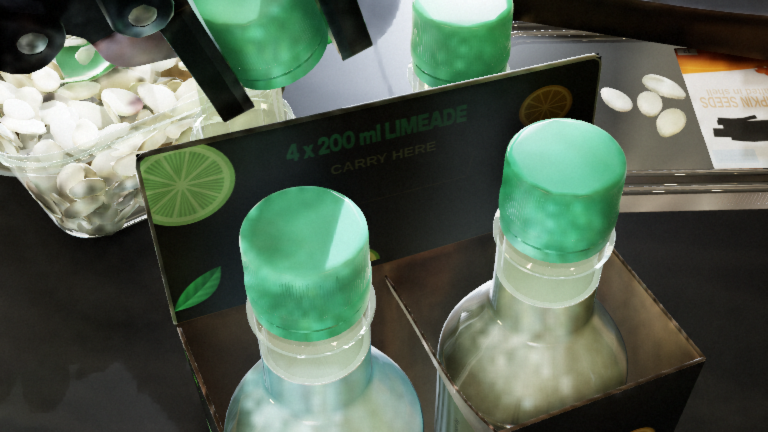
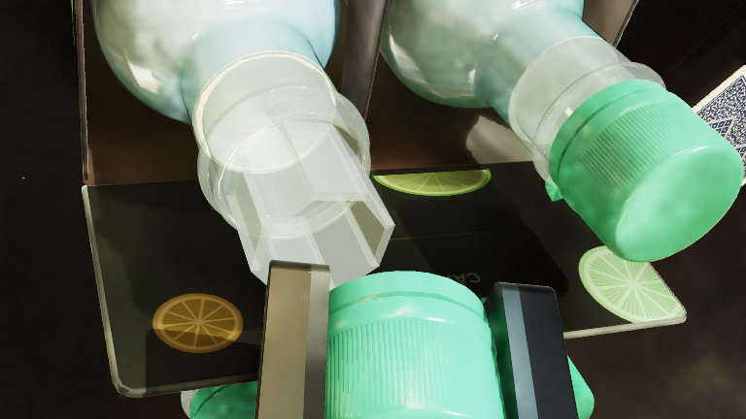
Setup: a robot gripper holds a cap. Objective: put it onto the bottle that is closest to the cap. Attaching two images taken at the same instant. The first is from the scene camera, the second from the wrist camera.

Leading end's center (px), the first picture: (274, 45)
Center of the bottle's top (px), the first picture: (235, 71)
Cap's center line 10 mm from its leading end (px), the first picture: (259, 15)
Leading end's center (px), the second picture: (395, 327)
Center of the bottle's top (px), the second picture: (324, 247)
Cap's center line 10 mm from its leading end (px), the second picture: (401, 393)
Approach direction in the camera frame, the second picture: [-0.34, -0.64, 0.69]
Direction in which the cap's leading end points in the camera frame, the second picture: [-0.05, -0.72, 0.69]
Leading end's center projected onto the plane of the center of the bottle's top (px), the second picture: (371, 277)
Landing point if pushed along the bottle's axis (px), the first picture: (278, 80)

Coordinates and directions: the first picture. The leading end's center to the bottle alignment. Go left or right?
Left

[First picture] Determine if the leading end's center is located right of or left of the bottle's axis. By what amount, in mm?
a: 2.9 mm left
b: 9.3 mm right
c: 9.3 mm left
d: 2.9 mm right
b

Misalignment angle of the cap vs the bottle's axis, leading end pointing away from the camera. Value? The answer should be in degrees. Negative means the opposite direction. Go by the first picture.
10

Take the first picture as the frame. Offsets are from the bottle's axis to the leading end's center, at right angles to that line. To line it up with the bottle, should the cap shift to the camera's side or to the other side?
the other side

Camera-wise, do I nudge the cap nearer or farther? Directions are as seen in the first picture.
farther

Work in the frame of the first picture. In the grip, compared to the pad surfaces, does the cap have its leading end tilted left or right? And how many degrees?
Left, 1 deg

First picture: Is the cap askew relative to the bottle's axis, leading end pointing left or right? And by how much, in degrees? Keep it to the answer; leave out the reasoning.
Right, 14 deg

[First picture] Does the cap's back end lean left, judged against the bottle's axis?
Yes
